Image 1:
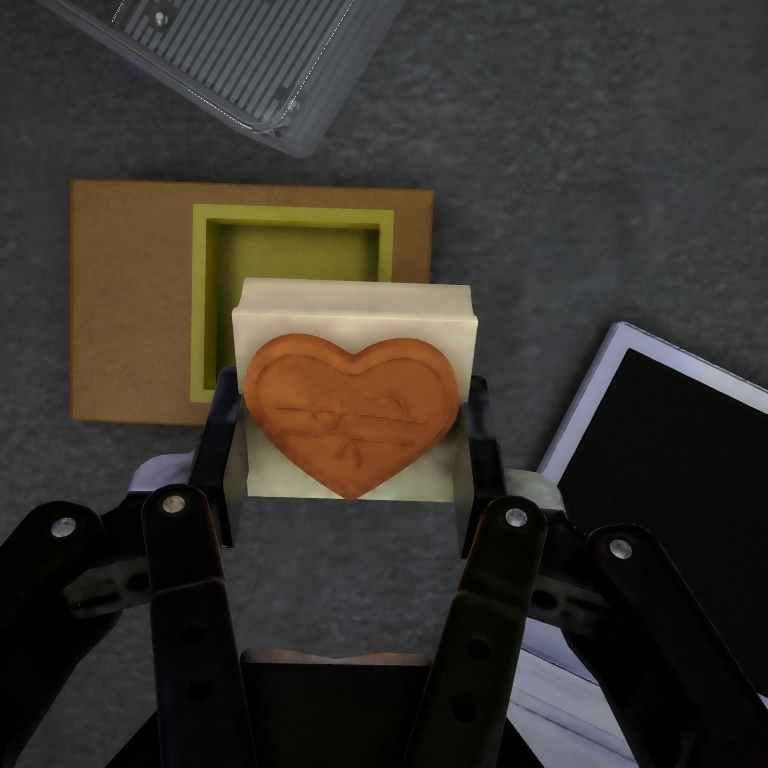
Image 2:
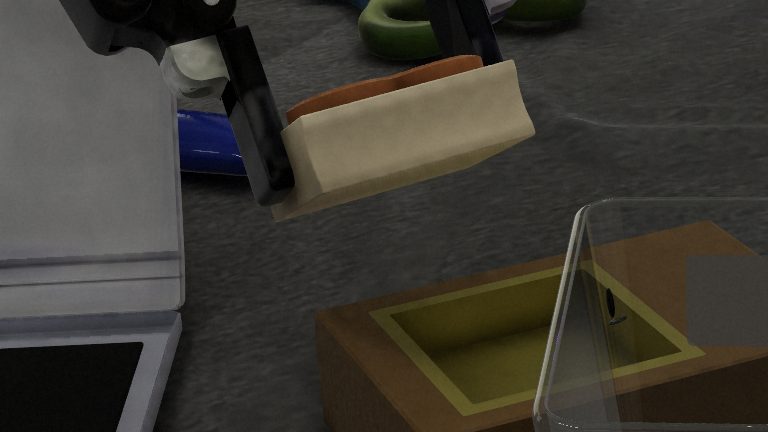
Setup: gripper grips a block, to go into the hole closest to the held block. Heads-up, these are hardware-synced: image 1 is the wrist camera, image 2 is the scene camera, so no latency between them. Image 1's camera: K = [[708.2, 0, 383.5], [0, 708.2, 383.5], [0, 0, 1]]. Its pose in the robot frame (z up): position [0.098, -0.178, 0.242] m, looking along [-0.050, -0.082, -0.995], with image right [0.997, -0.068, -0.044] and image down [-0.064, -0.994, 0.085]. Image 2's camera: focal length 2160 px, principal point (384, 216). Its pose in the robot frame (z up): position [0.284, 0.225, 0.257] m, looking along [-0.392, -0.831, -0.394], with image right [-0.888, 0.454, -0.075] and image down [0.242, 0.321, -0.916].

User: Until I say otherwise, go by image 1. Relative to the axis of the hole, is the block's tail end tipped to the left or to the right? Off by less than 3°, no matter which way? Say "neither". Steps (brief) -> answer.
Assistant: Leading end at (356, 374)
20 mm back along its center line: (353, 422)
If it were straight, that would be at (348, 381)
The difference has a component of 3.4 px to the right
At about 4.5 px/mm, that's 3.4 / 4.5 = 0.8 mm
Its tail end leans asin(0.8 / 20) = 2° that way, so its leading end points to the left
=> neither
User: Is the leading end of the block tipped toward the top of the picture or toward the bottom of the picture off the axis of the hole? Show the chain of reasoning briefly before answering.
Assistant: Leading end at (356, 374)
20 mm back along its center line: (353, 422)
If it were straight, that would be at (348, 381)
The difference has a component of 42.8 px toward the bottom of the picture
At about 4.49 px/mm, that's 42.8 / 4.49 = 9.5 mm
Its tail end leans asin(9.5 / 20) = 28° that way, so its leading end points toward the top of the picture
=> Up
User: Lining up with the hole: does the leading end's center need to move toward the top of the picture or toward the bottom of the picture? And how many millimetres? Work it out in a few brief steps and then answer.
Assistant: Leading end at (356, 374), hole at (290, 307)
Gap along the axis ≈ 38.1 mm
Pushed straight in, it lands at (366, 365)
Its miss has a component of 57.6 px toward the bottom of the picture
Scale that way ≈ 3.33 px/mm
Offset = 57.6 / 3.33 = 17.3 mm
=> 17.3 mm up
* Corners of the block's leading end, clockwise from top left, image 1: (245, 276), (469, 284), (450, 457), (258, 451)
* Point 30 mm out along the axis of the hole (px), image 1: (269, 305)
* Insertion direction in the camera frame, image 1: [0.04, -0.09, 1.00]
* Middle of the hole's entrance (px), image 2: (531, 332)
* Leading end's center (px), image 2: (401, 179)
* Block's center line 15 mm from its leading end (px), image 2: (382, 117)
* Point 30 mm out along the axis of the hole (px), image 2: (525, 215)
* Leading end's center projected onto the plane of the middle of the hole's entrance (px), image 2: (412, 327)
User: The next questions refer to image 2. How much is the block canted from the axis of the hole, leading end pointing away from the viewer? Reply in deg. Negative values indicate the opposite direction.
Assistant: -26
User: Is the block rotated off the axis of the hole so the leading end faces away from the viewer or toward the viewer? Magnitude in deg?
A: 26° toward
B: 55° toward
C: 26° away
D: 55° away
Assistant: A
